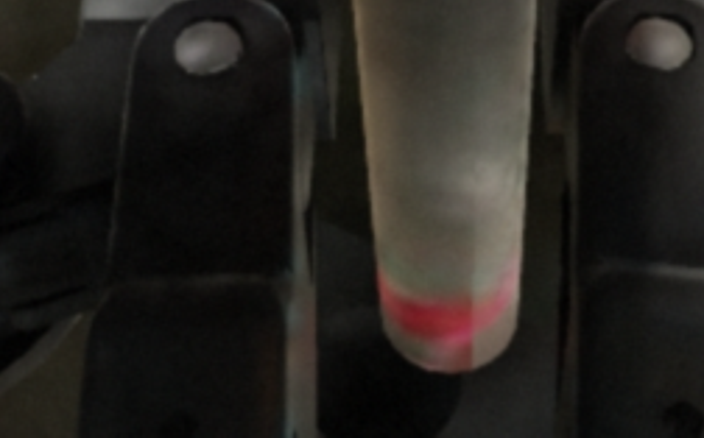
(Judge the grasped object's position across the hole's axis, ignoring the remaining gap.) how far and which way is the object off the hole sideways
8 mm right
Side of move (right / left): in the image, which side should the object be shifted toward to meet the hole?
Left
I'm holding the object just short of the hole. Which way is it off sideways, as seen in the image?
Right.
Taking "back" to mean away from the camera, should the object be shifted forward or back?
forward
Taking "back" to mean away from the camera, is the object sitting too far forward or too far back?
too far back
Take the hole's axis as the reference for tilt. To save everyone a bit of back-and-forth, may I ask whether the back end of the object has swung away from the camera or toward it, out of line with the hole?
Toward
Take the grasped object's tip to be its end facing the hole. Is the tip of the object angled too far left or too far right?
Too far right
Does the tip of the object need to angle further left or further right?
Further left
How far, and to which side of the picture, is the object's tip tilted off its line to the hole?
6° to the right
